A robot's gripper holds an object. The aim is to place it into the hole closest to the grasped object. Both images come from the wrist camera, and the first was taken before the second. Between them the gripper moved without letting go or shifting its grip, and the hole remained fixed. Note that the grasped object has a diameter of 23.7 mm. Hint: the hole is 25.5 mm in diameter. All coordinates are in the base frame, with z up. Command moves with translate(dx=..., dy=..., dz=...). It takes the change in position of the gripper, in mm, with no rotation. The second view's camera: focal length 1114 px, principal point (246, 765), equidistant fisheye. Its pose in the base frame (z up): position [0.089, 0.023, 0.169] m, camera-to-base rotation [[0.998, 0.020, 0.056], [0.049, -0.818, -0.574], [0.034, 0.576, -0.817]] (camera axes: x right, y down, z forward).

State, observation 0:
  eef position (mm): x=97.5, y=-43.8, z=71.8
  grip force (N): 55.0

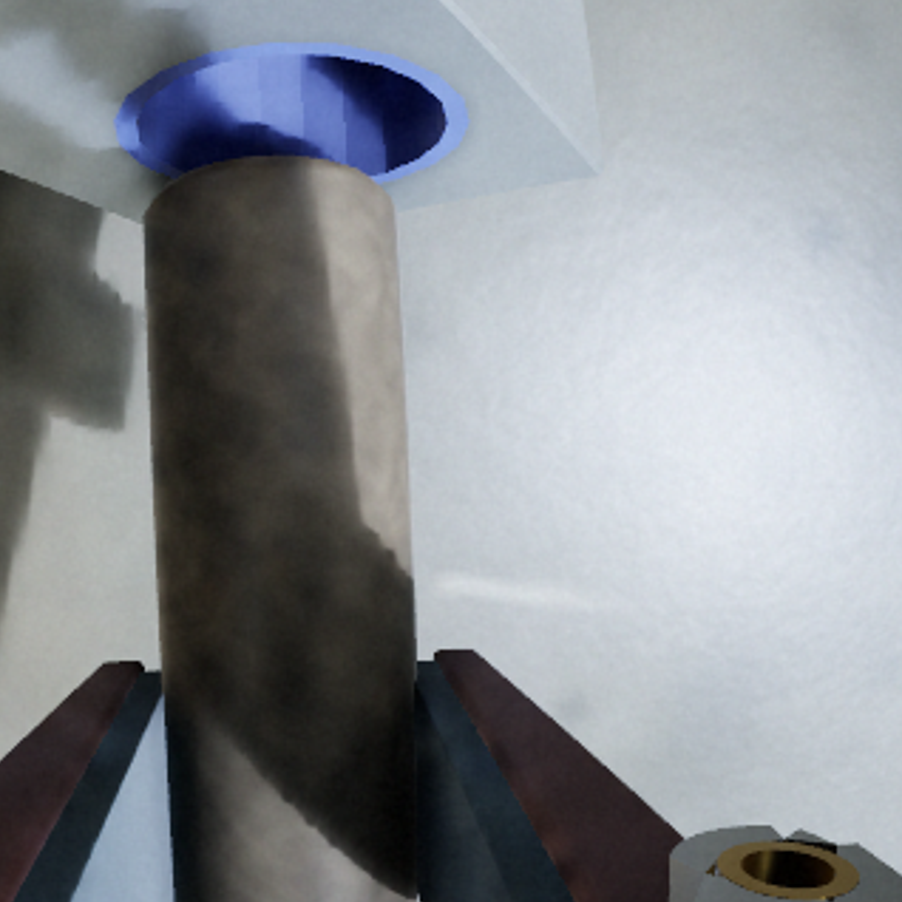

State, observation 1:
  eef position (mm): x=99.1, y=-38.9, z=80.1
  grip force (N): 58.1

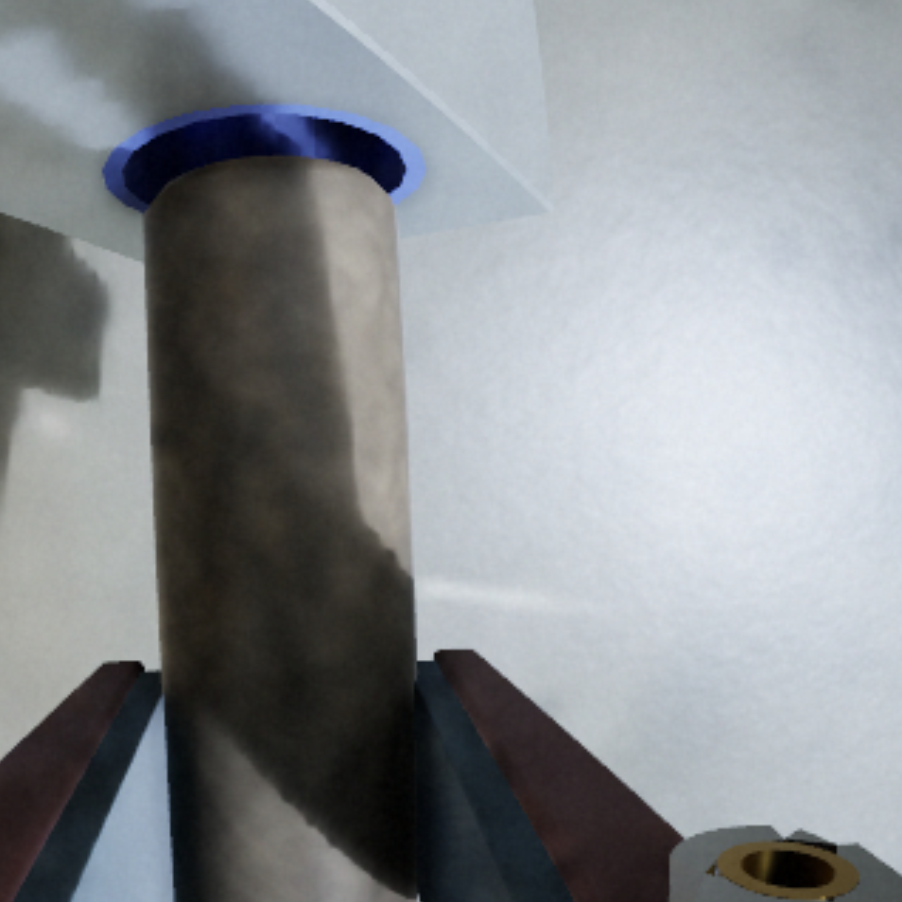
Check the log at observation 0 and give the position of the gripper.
x=97.5, y=-43.8, z=71.8

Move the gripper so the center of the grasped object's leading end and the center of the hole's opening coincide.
translate(dx=-0.8, dy=2.6, dz=4.0)

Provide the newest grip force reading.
58.1 N
